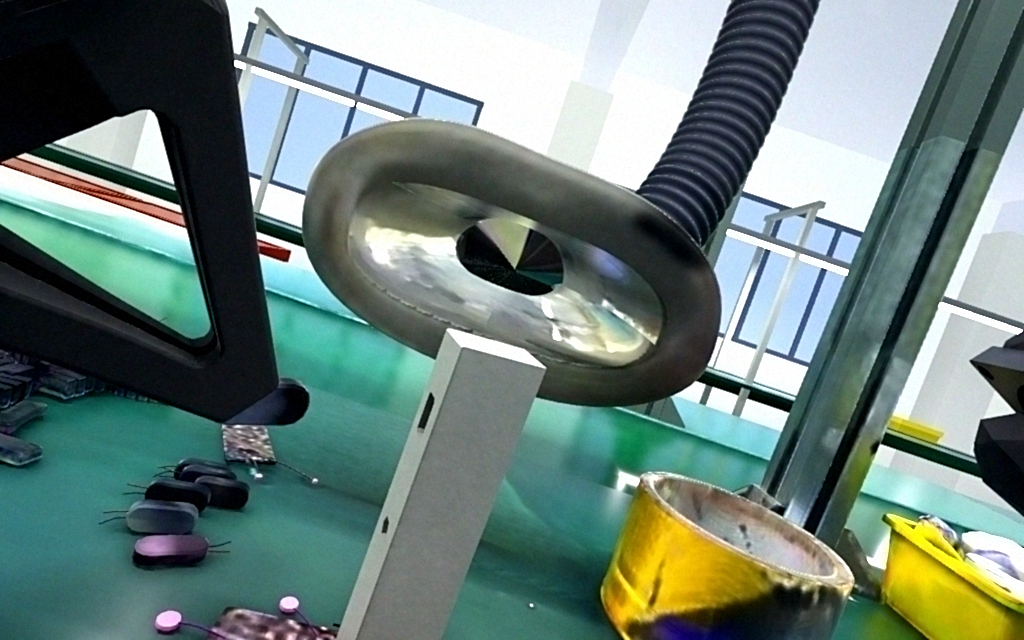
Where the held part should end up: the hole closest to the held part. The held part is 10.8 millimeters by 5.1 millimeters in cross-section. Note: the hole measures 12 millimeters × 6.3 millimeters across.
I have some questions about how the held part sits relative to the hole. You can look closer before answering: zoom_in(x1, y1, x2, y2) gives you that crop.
zoom_in(200, 280, 500, 580)
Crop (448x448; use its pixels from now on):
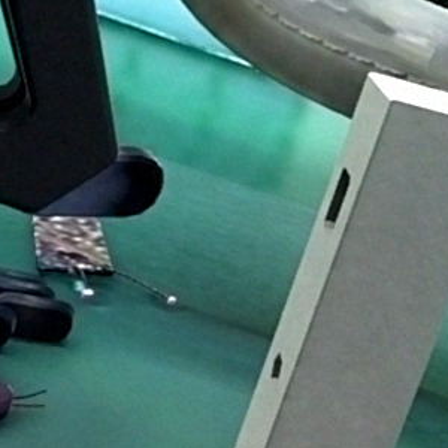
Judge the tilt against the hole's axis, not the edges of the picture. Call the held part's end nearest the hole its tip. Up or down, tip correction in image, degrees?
Down 8°
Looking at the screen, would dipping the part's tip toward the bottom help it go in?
Yes
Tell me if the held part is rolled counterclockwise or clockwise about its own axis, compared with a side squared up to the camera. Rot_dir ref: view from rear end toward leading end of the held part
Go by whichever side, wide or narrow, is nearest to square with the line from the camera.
Clockwise
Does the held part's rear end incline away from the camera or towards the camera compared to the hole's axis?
Towards
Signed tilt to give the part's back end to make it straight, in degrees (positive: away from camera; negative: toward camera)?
+14°
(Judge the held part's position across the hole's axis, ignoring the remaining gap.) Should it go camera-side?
Yes.
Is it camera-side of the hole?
No.
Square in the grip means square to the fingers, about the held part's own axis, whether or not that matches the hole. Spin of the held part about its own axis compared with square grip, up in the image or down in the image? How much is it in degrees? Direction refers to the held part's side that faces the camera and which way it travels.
1° up
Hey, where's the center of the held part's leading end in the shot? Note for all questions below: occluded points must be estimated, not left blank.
(159, 183)
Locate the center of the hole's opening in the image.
(336, 202)
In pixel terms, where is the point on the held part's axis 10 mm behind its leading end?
(94, 180)
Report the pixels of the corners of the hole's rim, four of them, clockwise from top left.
(344, 164), (351, 178), (329, 241), (322, 224)
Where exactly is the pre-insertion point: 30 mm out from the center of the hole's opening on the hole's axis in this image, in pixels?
(161, 167)
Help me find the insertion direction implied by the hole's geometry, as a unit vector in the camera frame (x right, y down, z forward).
[0.87, 0.27, 0.41]
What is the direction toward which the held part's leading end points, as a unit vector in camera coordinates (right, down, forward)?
[0.75, 0.14, 0.64]
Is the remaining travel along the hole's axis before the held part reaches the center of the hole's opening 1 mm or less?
No
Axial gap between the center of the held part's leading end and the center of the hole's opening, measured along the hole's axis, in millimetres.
29.5 mm
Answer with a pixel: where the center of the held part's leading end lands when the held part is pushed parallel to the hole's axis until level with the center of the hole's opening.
(329, 216)
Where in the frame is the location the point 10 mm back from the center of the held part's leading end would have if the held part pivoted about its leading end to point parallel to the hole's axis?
(93, 170)
